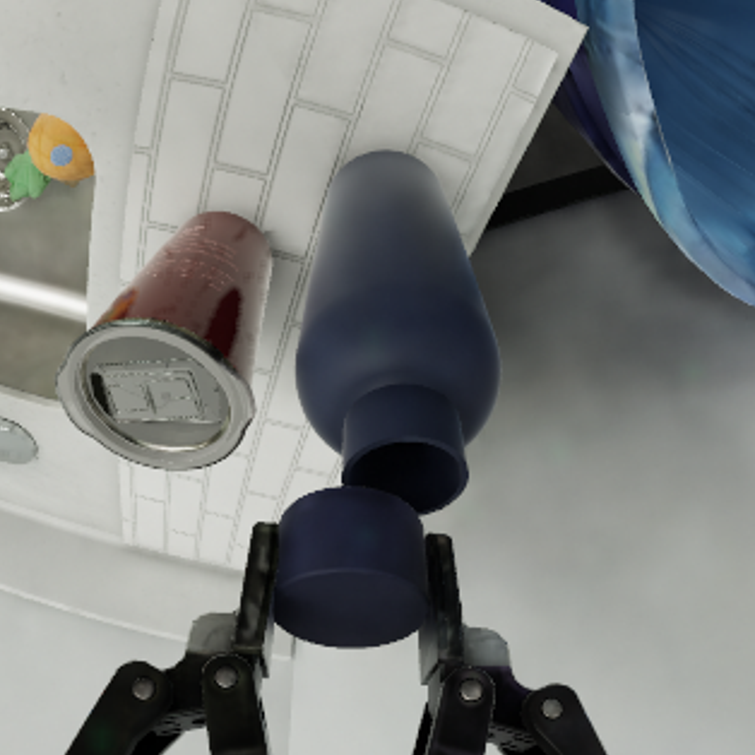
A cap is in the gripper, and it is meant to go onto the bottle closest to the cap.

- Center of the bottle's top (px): [405, 481]
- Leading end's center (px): [350, 533]
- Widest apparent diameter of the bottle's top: 128 px
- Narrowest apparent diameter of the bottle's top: 81 px
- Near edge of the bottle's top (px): [407, 435]
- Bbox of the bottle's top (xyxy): [340, 435, 468, 518]
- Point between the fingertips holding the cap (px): [351, 541]
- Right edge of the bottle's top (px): [469, 479]
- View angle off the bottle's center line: 51°
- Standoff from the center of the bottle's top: 0.010 m
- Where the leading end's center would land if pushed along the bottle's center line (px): [351, 506]
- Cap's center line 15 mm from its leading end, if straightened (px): [349, 578]
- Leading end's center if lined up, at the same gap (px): [407, 508]
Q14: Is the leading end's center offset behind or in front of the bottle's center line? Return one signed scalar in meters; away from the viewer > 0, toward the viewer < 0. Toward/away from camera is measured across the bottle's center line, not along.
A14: 0.012
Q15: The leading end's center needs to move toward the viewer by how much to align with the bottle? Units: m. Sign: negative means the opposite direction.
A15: 0.012
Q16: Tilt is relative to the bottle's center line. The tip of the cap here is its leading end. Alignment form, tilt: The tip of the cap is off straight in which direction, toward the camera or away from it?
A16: The tip is off straight by 4° away from the camera.
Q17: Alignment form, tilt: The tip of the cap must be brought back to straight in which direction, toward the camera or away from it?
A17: The tip must be brought back 4° toward the camera.
